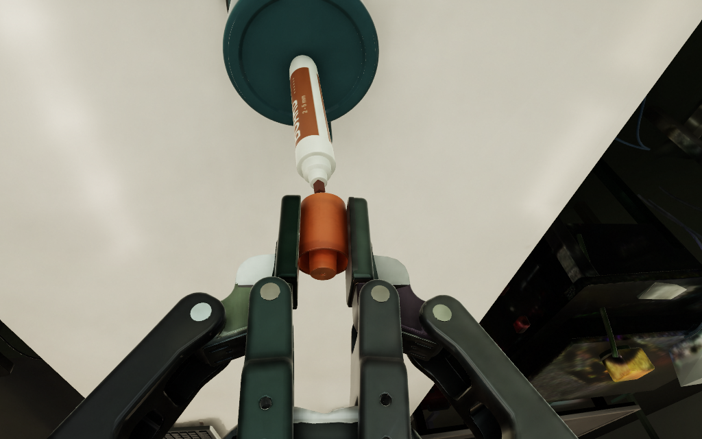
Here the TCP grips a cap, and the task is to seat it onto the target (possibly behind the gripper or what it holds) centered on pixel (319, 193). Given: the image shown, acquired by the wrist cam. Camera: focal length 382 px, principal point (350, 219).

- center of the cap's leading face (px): (322, 207)
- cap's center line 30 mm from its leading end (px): (323, 273)
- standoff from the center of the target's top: 11.7 mm
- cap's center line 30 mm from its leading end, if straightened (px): (331, 269)

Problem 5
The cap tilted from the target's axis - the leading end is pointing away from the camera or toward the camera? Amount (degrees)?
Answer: toward, 4°

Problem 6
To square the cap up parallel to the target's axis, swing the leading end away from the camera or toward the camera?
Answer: away

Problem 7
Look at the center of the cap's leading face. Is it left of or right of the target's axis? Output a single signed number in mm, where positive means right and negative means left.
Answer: 0.4

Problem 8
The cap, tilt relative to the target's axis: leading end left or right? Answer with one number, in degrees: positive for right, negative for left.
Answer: 6

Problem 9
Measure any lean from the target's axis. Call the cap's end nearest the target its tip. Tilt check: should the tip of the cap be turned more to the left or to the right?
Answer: left

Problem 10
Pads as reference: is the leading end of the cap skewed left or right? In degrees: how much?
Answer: left, 1°

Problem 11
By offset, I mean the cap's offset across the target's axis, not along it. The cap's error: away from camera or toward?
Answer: Toward the camera.

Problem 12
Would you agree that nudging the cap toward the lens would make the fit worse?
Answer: Yes
